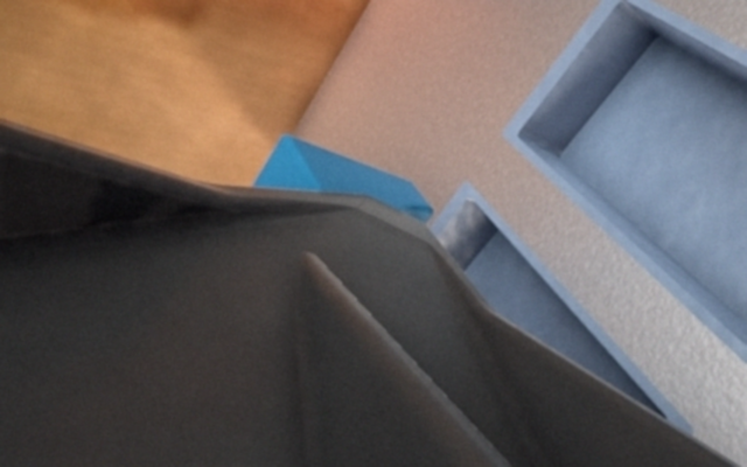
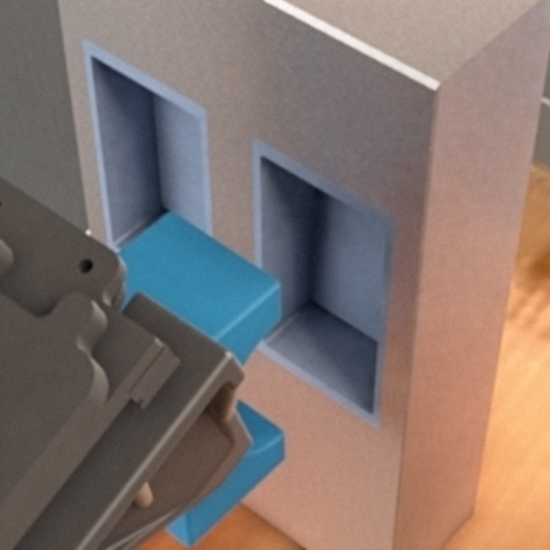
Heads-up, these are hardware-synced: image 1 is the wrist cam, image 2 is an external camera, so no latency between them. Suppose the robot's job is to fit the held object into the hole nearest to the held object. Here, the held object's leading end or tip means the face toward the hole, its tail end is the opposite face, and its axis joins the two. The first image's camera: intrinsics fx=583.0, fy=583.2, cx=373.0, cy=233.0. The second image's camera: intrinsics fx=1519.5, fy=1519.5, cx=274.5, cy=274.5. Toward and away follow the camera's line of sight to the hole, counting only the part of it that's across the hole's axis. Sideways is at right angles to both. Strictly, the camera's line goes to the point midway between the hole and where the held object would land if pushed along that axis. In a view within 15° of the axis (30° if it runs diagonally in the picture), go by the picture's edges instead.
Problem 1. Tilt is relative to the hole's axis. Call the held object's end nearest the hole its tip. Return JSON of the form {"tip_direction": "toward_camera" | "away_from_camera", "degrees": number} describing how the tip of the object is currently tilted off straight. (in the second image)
{"tip_direction": "toward_camera", "degrees": 2}

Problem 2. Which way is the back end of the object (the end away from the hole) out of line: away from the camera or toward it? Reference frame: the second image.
Away from the camera

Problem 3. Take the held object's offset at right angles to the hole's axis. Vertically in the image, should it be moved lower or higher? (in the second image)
Lower
